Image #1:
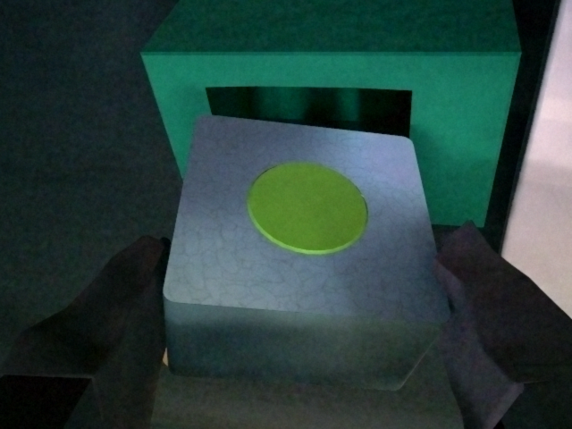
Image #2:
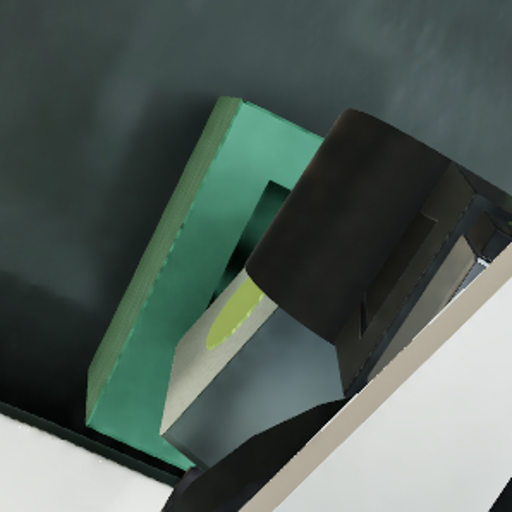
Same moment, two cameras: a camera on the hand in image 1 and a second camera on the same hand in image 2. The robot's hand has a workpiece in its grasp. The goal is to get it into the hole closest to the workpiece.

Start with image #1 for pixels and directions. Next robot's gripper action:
Swing the workpiece's tail end 11° left, pivoting on its leading end. Roll it 14° counterclockwise, as seen from its tail end. Move the workpiece 0.5 mm right. Then guide it straight in.

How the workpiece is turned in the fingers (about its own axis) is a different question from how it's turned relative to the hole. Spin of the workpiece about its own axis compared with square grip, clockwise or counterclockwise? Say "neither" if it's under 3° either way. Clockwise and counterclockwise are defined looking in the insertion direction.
clockwise
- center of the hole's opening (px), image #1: [309, 137]
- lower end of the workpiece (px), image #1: [297, 169]
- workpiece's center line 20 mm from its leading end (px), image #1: [297, 254]
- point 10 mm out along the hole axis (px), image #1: [299, 170]
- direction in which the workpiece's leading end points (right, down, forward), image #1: [0.01, -0.75, 0.66]
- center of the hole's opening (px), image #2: [278, 298]
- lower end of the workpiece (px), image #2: [288, 305]
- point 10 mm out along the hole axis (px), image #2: [287, 308]
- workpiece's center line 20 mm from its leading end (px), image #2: [292, 348]
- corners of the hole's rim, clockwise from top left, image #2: [267, 178], [376, 230], [289, 418], [178, 367]
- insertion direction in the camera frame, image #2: [-0.13, 0.04, 0.99]
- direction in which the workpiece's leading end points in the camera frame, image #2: [0.01, -0.11, 0.99]
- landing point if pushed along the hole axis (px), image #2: [279, 295]
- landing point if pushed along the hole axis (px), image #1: [306, 137]

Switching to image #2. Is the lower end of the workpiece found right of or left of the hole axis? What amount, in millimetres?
0.3 mm right

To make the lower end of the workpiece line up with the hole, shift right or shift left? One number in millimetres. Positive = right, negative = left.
-0.3
